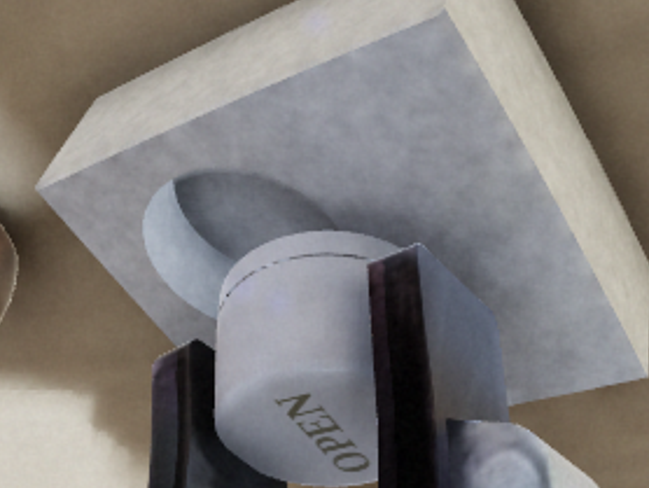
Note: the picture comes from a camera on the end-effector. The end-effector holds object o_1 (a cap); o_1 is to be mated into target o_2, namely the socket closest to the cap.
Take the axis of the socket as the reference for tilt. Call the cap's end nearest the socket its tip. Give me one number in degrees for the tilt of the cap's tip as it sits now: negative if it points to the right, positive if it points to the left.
+14°

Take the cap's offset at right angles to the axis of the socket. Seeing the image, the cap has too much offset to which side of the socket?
The right
